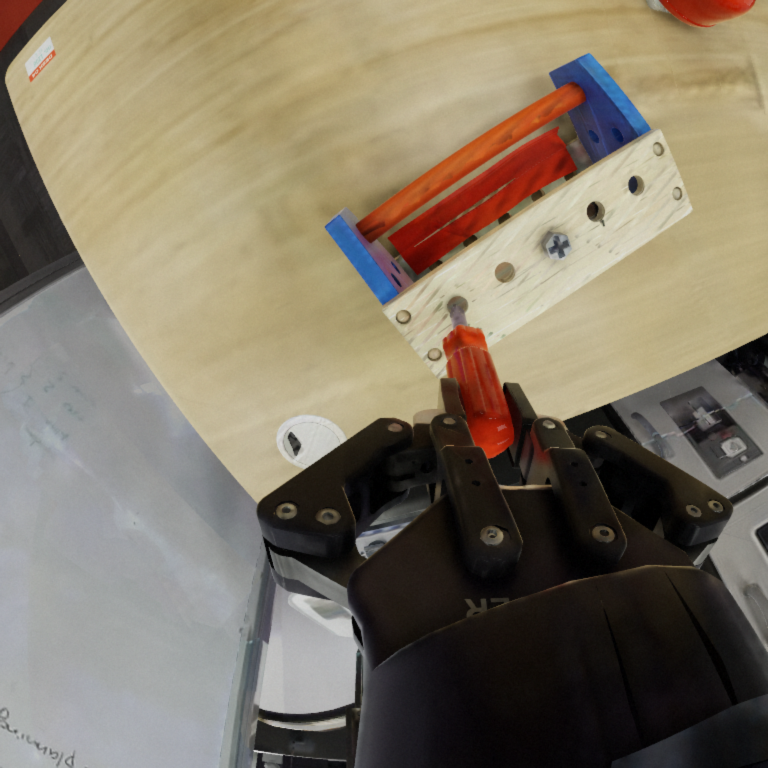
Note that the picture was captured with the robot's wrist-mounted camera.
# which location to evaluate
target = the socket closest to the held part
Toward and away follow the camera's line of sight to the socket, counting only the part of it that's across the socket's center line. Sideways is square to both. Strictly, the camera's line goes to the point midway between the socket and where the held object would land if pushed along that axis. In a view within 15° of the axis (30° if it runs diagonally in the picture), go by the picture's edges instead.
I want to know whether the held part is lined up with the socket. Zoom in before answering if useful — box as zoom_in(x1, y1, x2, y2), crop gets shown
zoom_in(430, 230, 530, 330)
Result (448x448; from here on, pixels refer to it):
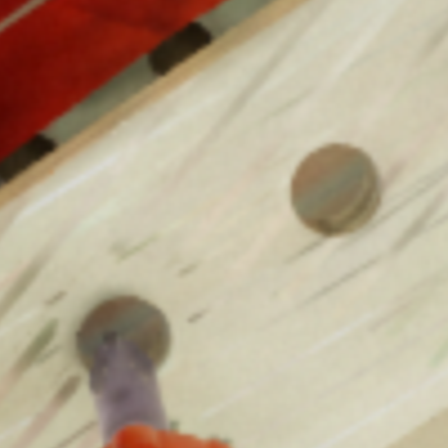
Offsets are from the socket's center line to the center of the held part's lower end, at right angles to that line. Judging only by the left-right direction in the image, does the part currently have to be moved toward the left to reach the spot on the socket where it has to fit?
No
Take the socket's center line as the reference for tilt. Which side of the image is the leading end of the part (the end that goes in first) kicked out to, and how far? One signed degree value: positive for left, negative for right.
-4°
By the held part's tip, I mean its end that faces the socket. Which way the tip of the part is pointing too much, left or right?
It points too much to the right.
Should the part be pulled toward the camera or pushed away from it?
pushed
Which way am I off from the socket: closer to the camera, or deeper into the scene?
Closer to the camera.
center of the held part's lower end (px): [114, 346]
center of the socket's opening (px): [125, 341]
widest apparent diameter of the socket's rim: 95 px
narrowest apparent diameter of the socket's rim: 87 px
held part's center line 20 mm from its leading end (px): [127, 399]
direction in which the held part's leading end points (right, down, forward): [0.07, -0.55, 0.83]
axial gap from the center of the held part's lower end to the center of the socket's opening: 5 mm
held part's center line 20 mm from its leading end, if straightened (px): [137, 396]
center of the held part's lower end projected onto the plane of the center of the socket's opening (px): [109, 334]
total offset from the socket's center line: 3 mm
